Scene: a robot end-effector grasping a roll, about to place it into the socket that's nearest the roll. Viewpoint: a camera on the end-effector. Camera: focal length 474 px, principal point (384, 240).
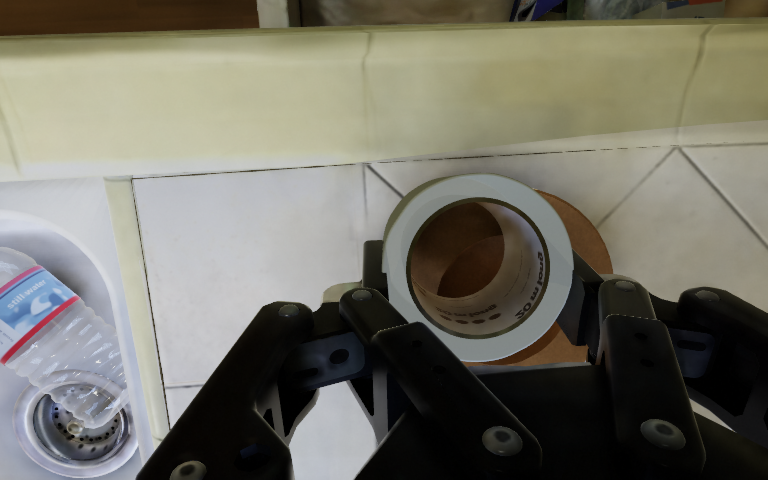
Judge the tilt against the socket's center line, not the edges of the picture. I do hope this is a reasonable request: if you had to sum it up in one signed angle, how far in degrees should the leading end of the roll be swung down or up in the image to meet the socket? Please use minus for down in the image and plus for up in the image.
+7°
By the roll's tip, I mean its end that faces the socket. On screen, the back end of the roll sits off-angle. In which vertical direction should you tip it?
Down
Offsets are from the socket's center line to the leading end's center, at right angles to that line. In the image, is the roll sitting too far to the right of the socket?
No
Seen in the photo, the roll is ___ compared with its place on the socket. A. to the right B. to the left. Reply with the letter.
B
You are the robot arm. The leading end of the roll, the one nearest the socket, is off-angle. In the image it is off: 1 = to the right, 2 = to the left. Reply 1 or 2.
1
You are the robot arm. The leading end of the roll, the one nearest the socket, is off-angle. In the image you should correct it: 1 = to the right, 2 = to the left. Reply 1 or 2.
2
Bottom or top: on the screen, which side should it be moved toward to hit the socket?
bottom
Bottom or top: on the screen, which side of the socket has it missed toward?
top
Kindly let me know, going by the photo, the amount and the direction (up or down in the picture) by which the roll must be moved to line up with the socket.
Down, 25 mm
